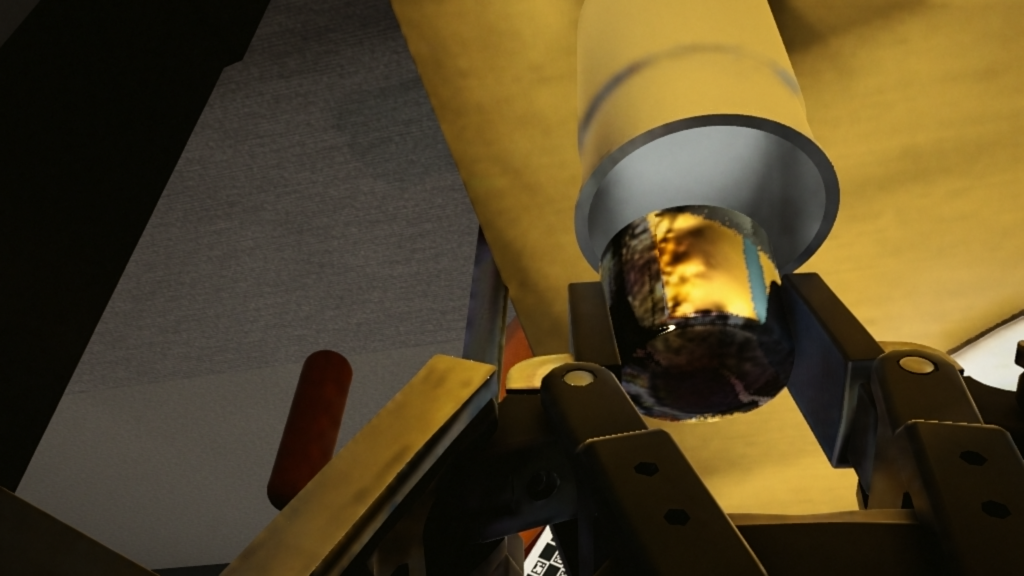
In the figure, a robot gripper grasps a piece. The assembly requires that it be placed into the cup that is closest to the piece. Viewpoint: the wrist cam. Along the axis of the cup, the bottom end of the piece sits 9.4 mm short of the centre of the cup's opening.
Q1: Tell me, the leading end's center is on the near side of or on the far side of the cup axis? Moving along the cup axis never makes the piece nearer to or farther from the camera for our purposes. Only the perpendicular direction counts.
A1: far side

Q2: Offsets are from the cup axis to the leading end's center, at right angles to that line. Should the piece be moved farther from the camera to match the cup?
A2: No

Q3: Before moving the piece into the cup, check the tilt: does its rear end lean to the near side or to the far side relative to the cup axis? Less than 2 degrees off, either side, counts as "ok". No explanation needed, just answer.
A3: ok
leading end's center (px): (684, 263)
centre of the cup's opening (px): (703, 217)
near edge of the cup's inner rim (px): (690, 125)
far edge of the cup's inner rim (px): (714, 292)
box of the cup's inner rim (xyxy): [587, 123, 822, 293]
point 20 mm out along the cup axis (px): (715, 283)
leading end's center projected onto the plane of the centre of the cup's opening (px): (680, 233)
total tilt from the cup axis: 2 degrees
